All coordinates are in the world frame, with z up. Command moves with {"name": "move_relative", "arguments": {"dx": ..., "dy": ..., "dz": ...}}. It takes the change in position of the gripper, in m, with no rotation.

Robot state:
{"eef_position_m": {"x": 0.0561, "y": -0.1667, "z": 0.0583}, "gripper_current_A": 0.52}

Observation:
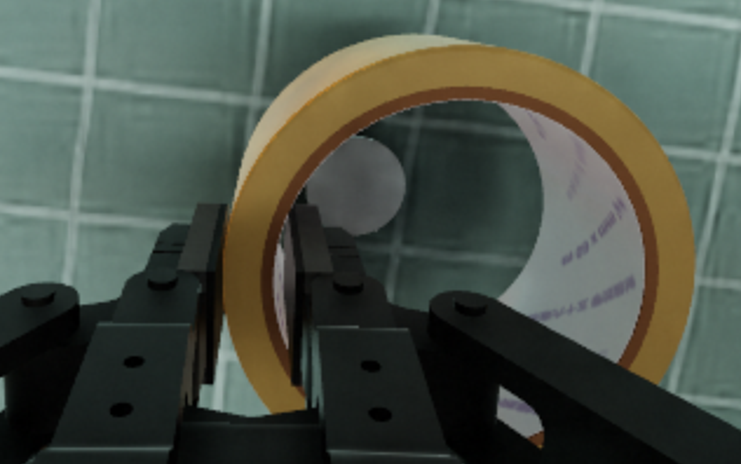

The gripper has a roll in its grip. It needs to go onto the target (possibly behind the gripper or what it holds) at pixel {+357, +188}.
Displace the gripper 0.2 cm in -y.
{"name": "move_relative", "arguments": {"dx": 0.0000, "dy": -0.0020, "dz": 0.0000}}

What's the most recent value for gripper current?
0.52 A
